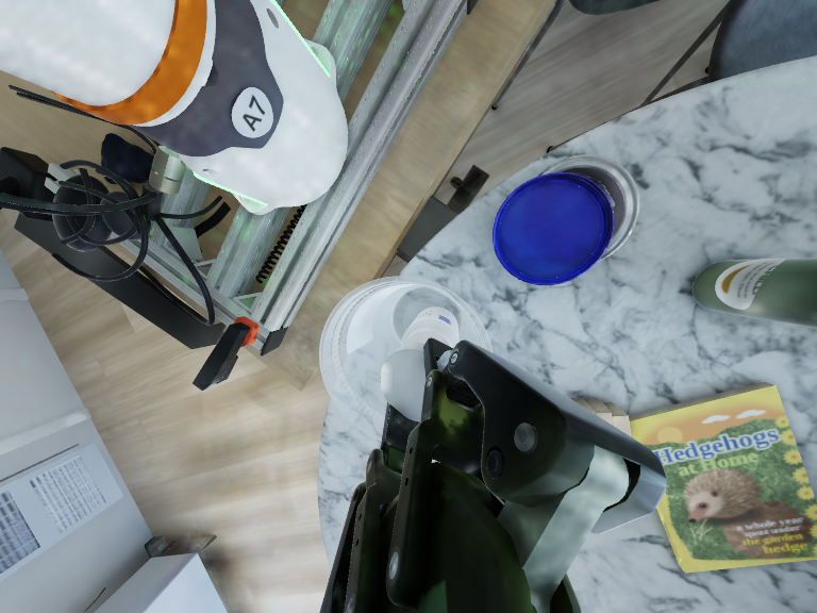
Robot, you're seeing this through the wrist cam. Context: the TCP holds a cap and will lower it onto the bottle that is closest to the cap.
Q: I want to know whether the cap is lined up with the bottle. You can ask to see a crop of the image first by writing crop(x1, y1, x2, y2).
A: crop(360, 300, 500, 440)
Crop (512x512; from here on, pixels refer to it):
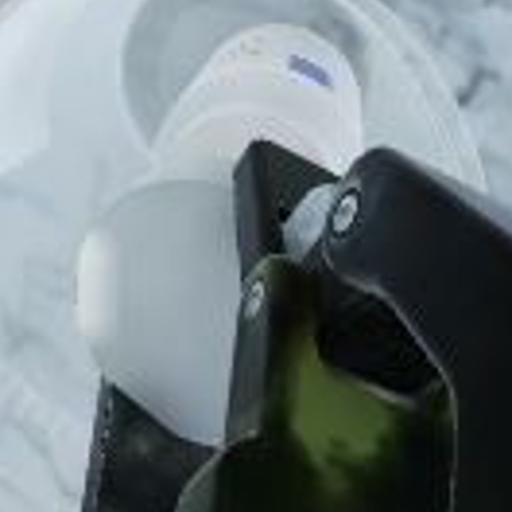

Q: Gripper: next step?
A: Tilt the cap's rear end 9.2 degrees right and 4.0 degrees toward the camera, pivoting on its leading end. Then guide it straight on.
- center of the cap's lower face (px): (223, 283)
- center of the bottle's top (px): (245, 205)
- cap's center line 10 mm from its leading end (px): (205, 309)
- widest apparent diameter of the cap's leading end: 270 px
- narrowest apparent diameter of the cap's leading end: 228 px
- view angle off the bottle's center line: 21.5 degrees
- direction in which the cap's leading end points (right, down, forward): [0.36, -0.17, 0.92]
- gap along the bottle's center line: 37 mm
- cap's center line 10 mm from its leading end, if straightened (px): (215, 309)
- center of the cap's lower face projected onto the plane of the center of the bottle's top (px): (247, 208)
